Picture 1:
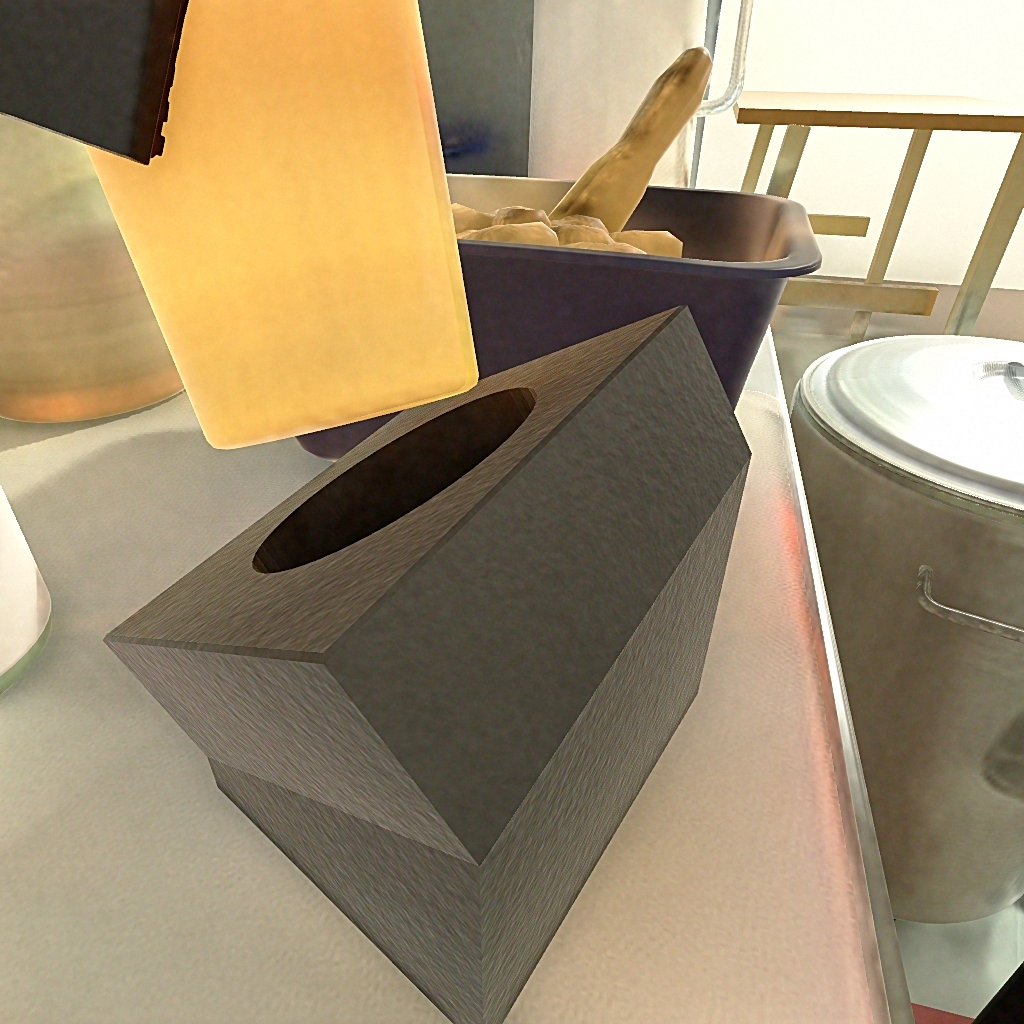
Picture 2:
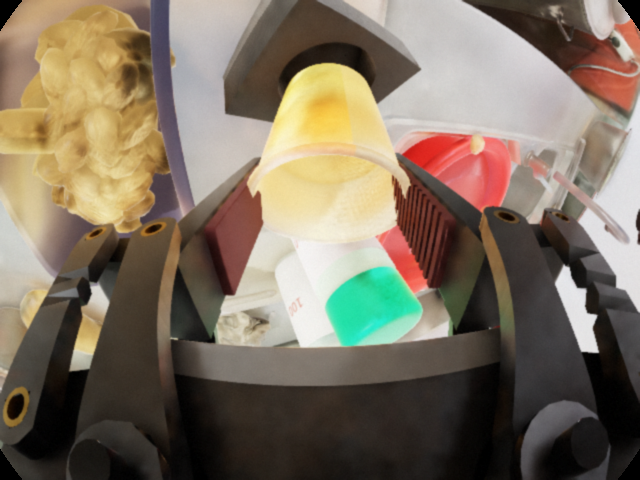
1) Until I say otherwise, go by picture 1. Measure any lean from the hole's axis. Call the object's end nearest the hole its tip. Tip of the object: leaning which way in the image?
Left
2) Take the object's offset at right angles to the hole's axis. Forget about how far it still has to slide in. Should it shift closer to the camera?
Yes
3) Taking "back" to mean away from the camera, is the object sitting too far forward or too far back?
too far back
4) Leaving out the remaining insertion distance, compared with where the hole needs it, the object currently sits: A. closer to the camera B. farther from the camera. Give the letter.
B
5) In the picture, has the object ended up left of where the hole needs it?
Yes
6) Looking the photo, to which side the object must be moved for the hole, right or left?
Right
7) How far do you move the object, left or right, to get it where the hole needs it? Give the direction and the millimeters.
1 mm right
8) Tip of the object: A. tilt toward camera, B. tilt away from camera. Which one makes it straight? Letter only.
B
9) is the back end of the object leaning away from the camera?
yes
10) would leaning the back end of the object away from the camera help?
no
